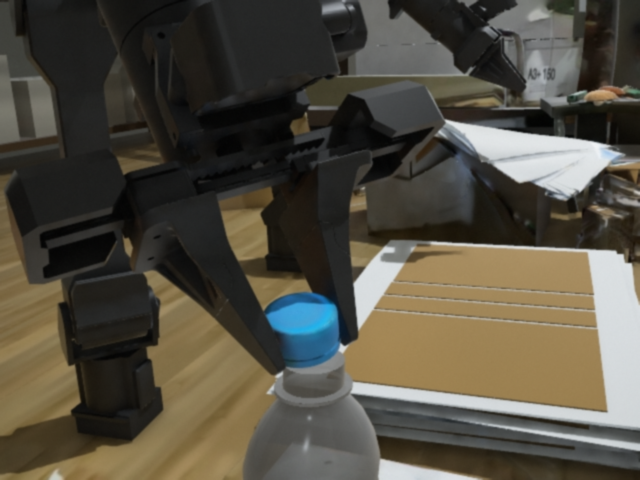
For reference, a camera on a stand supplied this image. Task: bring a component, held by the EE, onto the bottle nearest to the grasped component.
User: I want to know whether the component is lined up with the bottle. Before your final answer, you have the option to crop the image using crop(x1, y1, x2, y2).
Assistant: crop(230, 280, 380, 430)
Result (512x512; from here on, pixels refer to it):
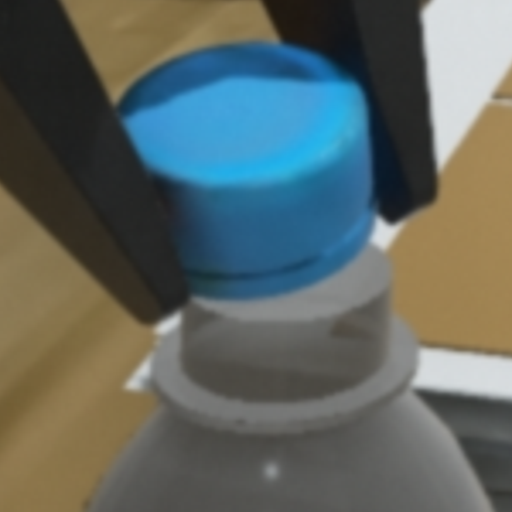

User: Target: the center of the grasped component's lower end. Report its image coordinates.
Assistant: (247, 217)

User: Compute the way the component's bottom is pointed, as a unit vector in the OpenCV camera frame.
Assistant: [0.07, 0.88, 0.48]

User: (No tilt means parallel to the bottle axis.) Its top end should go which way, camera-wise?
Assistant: Away from the camera.

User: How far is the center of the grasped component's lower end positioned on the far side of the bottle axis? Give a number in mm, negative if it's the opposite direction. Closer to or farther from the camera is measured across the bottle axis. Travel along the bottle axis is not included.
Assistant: +2

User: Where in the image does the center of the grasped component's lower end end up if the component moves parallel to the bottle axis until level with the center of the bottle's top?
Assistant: (249, 267)

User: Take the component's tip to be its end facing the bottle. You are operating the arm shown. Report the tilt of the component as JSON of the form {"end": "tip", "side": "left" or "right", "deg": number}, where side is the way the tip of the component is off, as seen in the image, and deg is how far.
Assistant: {"end": "tip", "side": "right", "deg": 2}

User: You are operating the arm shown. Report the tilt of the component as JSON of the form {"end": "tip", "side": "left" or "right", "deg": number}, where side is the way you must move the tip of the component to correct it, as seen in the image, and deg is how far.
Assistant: {"end": "tip", "side": "left", "deg": 2}

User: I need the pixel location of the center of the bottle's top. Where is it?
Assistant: (287, 272)

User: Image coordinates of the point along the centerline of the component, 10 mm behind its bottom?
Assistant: (240, 150)
